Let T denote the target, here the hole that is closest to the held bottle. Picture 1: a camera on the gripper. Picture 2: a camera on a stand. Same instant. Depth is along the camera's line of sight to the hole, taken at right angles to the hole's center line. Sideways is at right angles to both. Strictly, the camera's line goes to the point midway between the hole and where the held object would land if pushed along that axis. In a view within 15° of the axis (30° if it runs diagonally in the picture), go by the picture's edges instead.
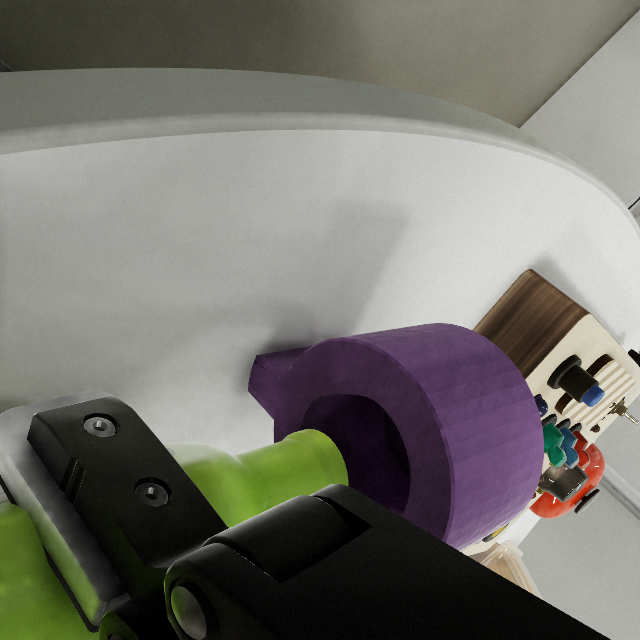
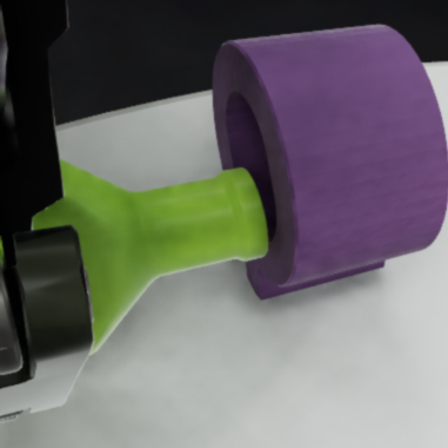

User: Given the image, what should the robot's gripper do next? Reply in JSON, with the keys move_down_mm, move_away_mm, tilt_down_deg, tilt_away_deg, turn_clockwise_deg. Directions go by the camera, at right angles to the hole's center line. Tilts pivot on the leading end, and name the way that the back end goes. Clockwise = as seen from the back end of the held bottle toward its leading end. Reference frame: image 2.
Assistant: {"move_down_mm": -9.9, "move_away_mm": 1.3, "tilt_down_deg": 0, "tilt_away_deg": -1, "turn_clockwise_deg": 0}
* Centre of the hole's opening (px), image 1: (350, 460)
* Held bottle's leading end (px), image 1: (318, 472)
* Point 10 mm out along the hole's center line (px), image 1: (318, 471)
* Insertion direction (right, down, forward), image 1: [0.73, -0.09, 0.68]
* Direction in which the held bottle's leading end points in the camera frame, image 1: [0.73, -0.08, 0.68]
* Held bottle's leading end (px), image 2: (253, 212)
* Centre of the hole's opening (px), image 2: (250, 168)
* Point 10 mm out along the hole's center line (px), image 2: (206, 176)
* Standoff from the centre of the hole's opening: 2 mm
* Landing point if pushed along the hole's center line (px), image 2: (261, 210)
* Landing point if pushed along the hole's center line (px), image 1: (323, 470)
